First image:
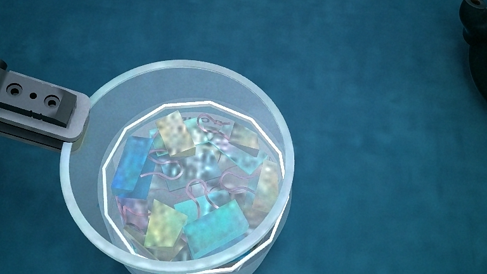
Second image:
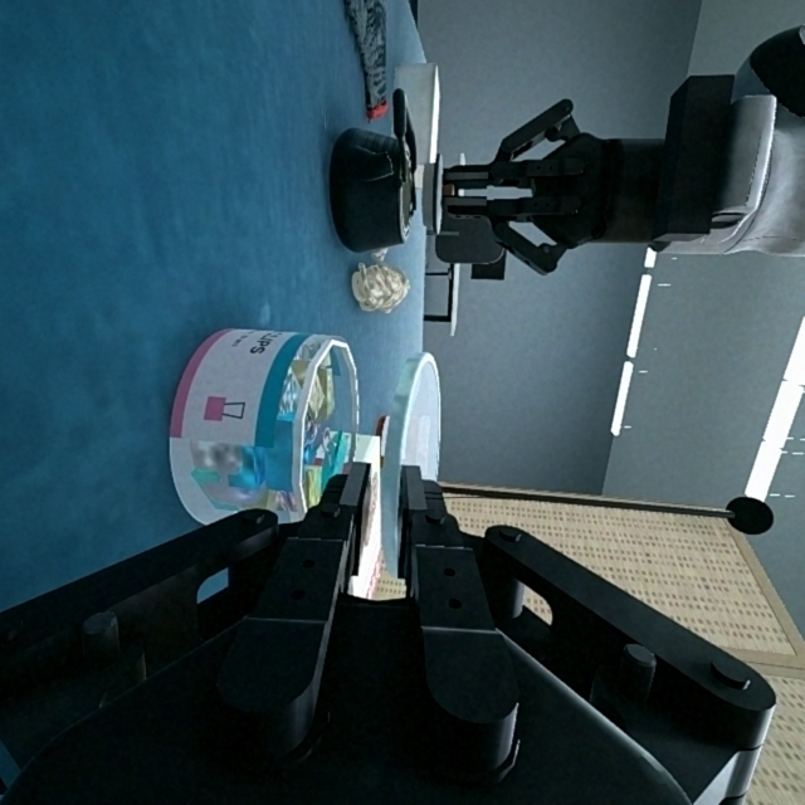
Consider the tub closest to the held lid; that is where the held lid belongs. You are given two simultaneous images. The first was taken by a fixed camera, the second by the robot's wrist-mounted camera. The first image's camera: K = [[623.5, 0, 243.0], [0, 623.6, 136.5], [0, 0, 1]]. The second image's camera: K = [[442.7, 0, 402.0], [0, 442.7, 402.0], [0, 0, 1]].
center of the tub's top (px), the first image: (195, 184)
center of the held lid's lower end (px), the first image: (178, 161)
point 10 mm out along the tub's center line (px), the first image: (196, 176)
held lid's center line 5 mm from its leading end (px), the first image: (178, 156)
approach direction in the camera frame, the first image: [-0.11, 0.42, 0.90]
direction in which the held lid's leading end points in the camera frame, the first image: [-0.03, 0.46, 0.89]
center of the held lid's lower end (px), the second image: (410, 462)
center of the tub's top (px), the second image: (335, 438)
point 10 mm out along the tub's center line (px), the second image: (355, 440)
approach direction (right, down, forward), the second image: [-0.99, -0.07, 0.13]
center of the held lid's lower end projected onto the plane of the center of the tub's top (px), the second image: (330, 455)
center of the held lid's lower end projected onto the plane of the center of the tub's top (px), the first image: (177, 191)
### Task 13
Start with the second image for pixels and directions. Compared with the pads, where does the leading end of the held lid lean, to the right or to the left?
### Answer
left
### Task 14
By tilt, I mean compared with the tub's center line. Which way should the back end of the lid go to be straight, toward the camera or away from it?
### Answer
Away from the camera, by 5.1°.
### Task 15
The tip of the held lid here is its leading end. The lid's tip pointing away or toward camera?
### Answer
away
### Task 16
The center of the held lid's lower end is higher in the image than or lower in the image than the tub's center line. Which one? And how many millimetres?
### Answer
lower, 8 mm
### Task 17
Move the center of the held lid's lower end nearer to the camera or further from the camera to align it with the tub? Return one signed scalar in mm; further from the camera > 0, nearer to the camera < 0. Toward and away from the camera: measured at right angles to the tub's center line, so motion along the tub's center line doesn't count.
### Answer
5
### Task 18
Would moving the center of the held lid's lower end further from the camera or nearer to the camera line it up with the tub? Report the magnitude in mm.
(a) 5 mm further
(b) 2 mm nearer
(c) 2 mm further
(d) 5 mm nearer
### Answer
a
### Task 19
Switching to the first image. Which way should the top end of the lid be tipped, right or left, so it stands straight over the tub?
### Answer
It should be tipped right.
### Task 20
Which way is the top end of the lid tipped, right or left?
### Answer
It's tipped left.
